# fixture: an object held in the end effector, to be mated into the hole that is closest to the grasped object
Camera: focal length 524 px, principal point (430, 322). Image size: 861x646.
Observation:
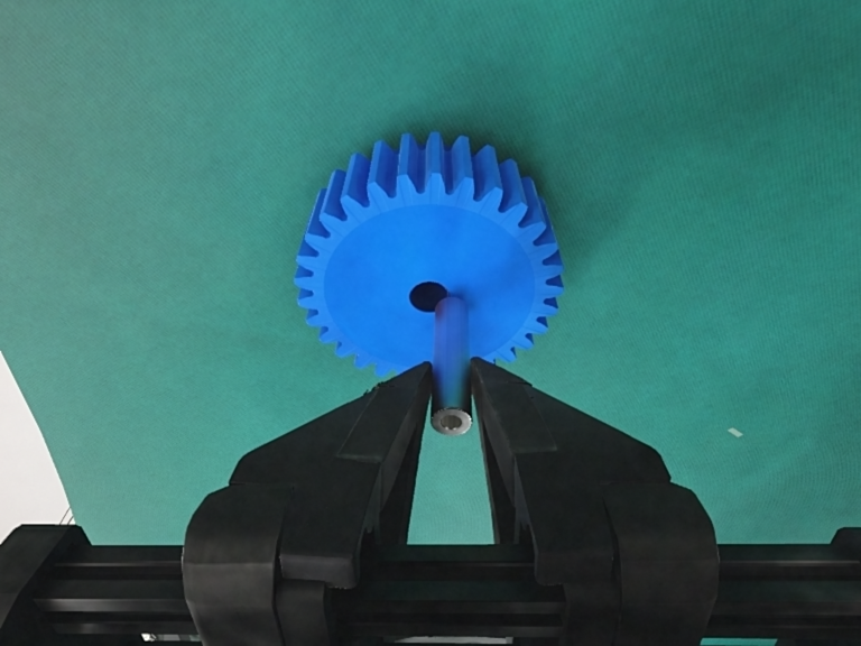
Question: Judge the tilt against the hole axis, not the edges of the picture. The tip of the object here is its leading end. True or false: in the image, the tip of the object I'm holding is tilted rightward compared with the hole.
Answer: True
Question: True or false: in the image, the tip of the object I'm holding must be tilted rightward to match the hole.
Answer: False
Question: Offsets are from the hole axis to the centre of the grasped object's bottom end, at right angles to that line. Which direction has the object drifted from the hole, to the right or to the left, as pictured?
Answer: It has drifted to the right.
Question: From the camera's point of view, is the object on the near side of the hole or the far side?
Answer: The far side.
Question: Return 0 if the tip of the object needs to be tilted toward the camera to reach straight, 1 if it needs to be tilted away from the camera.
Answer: 0
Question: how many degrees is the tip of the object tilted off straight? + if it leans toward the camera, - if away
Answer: -5°
